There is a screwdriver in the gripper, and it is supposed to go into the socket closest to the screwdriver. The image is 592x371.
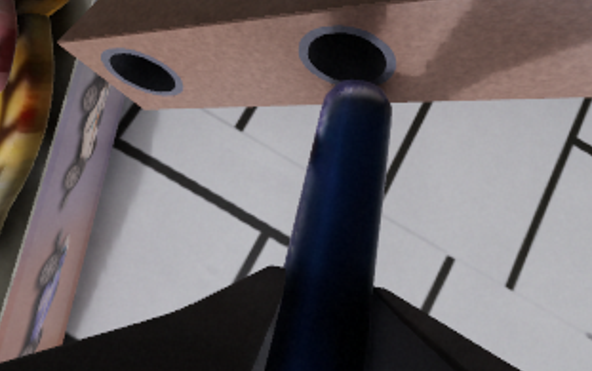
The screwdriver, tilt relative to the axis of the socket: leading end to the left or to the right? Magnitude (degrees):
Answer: Left, 1 degree
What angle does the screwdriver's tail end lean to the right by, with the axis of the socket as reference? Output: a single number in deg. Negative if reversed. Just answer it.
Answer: +1
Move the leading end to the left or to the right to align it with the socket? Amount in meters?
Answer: Left, 0.0041 m
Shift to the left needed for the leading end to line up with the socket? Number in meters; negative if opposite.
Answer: +0.0041
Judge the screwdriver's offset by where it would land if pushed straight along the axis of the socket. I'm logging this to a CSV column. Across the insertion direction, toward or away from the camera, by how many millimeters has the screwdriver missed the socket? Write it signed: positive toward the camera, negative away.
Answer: -7.4
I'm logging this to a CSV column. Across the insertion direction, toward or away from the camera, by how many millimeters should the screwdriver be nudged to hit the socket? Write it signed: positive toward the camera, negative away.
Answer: 7.4
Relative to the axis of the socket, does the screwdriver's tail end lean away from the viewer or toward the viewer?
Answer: Away
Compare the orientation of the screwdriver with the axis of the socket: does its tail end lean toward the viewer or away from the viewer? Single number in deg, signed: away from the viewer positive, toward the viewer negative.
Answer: +5
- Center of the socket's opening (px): (346, 59)
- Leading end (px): (360, 87)
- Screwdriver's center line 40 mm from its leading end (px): (318, 332)
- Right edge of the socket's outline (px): (385, 68)
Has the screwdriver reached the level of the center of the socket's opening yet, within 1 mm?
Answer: Yes
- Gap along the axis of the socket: 0.0010 m
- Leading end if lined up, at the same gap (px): (345, 63)
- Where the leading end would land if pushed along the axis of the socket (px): (361, 84)
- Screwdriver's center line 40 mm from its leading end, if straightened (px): (314, 332)
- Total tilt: 5 degrees
